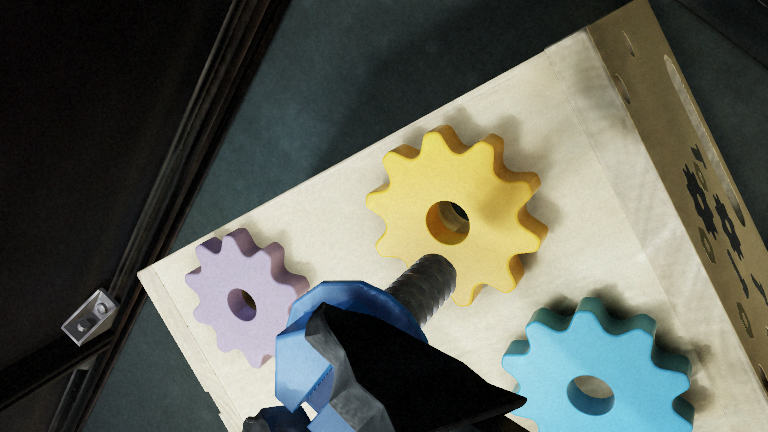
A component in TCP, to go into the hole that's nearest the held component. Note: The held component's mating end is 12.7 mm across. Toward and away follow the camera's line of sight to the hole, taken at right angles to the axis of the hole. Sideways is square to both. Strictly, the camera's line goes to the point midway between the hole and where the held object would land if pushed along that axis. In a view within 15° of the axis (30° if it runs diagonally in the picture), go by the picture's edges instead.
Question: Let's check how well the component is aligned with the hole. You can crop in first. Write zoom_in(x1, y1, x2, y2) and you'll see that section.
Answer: zoom_in(340, 170, 560, 390)
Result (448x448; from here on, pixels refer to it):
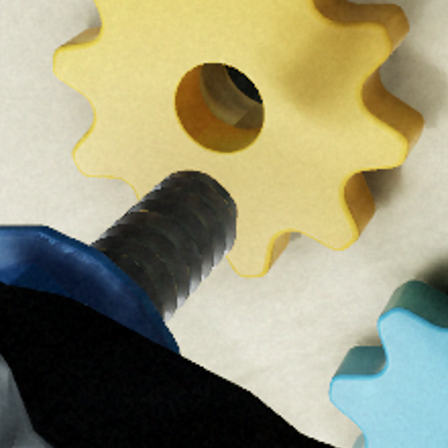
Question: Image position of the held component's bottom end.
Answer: (198, 205)
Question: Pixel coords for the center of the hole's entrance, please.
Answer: (218, 108)
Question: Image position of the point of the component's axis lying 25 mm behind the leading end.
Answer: (120, 283)
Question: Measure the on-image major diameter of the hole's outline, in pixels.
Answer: 95 px
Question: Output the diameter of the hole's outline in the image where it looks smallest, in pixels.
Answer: 81 px
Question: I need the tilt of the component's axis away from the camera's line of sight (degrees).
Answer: 31°
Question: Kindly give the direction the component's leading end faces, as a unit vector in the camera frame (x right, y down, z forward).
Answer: [0.43, -0.29, 0.86]
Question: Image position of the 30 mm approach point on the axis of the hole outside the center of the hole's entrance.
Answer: (128, 191)
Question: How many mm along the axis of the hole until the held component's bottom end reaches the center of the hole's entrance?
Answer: 18 mm
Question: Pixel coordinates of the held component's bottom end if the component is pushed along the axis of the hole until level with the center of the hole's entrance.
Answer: (246, 155)
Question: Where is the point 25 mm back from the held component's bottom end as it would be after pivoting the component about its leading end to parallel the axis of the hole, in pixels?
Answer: (116, 293)
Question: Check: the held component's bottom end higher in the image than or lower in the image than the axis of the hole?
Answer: Lower
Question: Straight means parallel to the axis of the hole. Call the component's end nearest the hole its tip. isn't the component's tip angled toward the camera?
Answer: no
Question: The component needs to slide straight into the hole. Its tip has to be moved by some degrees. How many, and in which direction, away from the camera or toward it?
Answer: 3 degrees, toward the camera.
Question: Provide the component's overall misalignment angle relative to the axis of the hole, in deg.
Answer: 3°
